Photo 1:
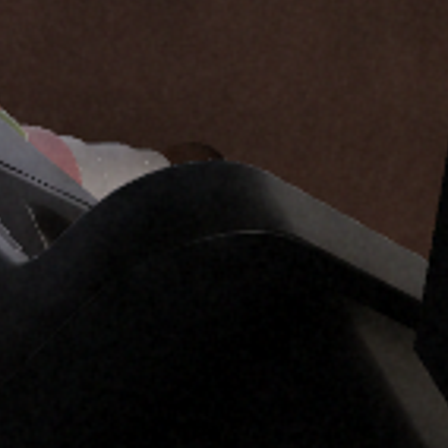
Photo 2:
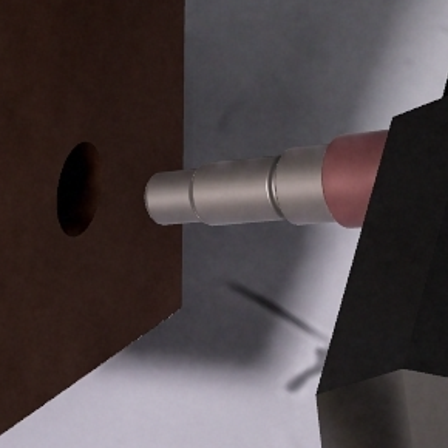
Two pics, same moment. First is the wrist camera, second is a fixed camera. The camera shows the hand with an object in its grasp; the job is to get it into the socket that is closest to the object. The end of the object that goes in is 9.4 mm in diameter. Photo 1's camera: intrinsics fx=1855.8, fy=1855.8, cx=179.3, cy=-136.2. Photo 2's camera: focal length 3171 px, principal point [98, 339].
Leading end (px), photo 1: [148, 180]
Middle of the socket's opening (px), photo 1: [184, 196]
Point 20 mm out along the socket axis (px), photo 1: [111, 158]
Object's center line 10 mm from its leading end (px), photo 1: [115, 182]
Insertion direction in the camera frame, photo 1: [0.46, 0.38, 0.81]
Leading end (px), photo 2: [156, 199]
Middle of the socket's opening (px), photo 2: [79, 189]
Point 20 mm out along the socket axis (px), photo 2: [197, 209]
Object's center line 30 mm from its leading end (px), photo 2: [327, 183]
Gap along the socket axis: 14.3 mm
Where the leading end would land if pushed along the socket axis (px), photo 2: [72, 184]
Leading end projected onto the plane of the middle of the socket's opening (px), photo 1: [199, 206]
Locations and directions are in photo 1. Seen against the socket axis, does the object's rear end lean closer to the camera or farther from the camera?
Closer
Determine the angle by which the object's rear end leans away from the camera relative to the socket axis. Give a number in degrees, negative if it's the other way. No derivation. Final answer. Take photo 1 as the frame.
-11
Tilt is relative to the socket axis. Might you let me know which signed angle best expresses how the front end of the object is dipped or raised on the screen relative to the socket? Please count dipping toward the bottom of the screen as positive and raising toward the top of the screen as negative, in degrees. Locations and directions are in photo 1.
-11°
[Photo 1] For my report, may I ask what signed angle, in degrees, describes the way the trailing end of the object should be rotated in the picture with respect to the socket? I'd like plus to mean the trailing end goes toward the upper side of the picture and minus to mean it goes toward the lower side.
+11°
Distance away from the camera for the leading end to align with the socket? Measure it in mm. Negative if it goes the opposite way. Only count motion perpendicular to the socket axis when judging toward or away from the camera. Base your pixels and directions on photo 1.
2.8
